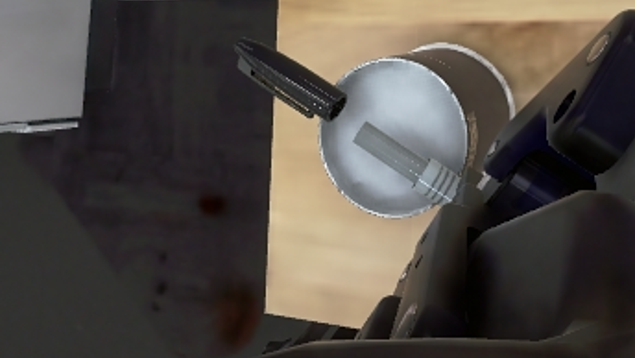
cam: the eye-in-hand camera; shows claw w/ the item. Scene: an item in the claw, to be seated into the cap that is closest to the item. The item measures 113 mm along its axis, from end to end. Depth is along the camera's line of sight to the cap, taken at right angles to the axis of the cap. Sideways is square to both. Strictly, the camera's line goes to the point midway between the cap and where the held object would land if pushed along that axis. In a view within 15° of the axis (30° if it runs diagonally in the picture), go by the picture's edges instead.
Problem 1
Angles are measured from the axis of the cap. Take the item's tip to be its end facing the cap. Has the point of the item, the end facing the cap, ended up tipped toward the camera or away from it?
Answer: Toward the camera
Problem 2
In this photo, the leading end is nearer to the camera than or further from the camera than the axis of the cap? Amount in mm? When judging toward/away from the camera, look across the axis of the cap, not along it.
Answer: Hard to tell from this view: somewhere between 8 mm nearer and 2 mm further. I'd look again from closer, or from another side.
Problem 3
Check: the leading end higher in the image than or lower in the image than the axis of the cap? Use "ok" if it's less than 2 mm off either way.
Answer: lower
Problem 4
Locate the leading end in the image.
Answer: [359, 131]
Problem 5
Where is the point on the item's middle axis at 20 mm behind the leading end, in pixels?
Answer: [406, 162]
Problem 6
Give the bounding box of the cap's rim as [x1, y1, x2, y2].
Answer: [328, 96, 345, 119]
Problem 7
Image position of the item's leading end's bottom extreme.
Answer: [352, 142]
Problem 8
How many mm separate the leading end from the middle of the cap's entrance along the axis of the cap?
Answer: 14 mm
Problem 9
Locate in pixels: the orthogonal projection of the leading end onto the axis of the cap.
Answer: [366, 127]
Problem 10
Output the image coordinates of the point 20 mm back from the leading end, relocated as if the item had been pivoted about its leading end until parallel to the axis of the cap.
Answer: [405, 162]
